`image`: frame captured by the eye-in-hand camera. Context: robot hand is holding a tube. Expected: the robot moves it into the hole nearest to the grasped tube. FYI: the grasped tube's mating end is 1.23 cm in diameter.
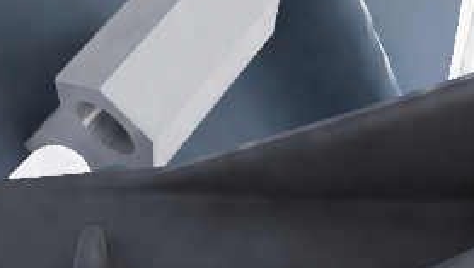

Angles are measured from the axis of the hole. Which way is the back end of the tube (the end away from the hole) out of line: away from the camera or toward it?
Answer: Toward it

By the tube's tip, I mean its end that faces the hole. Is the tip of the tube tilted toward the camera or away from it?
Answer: away

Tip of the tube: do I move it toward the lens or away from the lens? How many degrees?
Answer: Toward the lens, 15°
